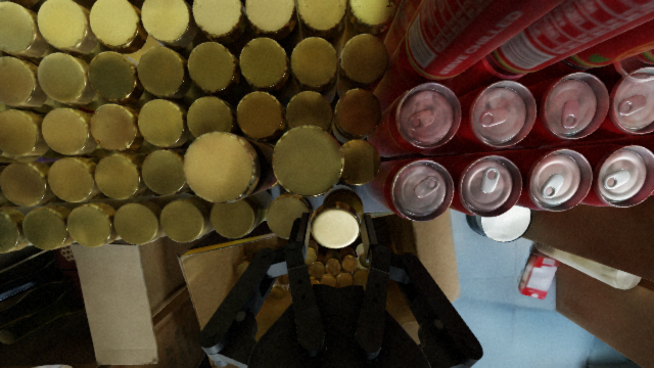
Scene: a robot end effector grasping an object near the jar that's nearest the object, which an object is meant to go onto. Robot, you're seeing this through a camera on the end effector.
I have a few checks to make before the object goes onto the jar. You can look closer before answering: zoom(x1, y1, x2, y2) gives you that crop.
zoom(260, 170, 370, 280)
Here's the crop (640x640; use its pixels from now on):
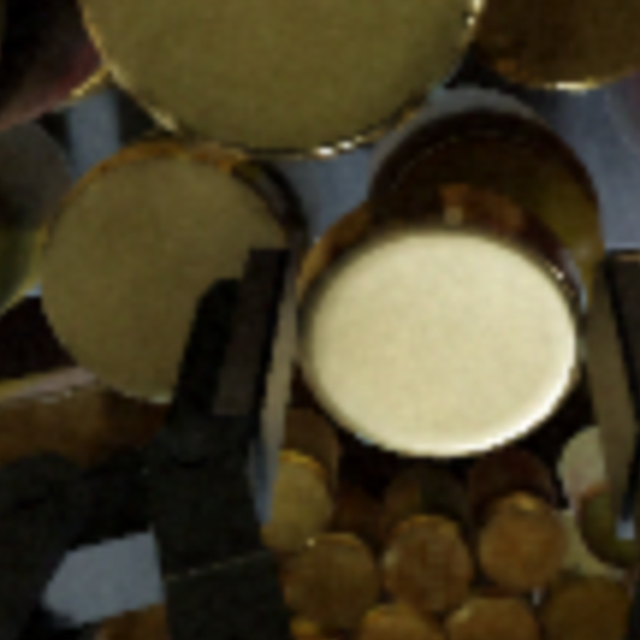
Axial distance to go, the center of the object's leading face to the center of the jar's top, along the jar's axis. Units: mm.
Hard to tell at this size: roughly 2 to 24 mm. A closer look would help.
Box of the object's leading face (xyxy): [295, 181, 584, 424]
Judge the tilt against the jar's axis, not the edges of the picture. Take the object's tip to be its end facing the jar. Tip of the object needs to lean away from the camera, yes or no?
Yes
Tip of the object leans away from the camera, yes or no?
No
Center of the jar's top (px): (491, 255)
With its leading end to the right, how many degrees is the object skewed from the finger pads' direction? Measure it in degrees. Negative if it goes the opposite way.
0
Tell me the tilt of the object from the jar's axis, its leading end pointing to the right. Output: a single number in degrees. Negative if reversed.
6
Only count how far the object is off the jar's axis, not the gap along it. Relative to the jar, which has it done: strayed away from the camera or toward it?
away
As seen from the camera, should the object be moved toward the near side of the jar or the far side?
near
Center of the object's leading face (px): (439, 309)
